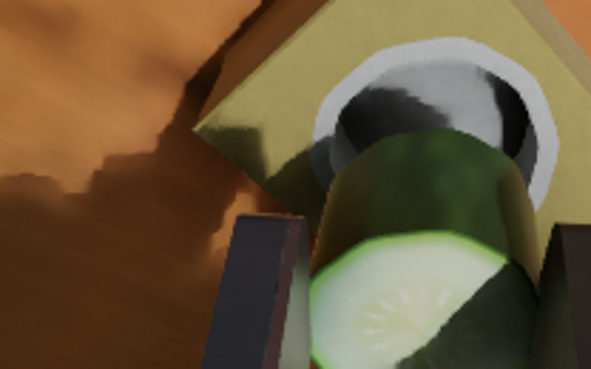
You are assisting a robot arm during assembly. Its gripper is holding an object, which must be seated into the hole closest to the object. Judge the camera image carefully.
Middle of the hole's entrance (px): (434, 155)
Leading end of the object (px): (429, 222)
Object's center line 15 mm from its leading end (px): (424, 289)
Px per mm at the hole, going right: 6.4
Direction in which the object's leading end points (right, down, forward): [0.08, -0.61, 0.79]
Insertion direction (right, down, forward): [0.06, -0.62, 0.78]
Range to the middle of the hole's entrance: 12.5 cm
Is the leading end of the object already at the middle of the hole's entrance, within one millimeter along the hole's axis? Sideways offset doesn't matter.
No
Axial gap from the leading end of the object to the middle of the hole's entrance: 14.0 mm
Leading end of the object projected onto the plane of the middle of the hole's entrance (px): (431, 169)
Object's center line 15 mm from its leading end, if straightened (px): (426, 291)
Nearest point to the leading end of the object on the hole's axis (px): (432, 207)
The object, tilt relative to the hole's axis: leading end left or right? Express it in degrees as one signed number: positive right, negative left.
1.0
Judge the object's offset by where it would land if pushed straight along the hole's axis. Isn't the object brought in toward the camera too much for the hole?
No
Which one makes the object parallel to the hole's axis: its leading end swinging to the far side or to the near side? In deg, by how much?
Near side, 1.0 deg
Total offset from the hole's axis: 2.7 mm
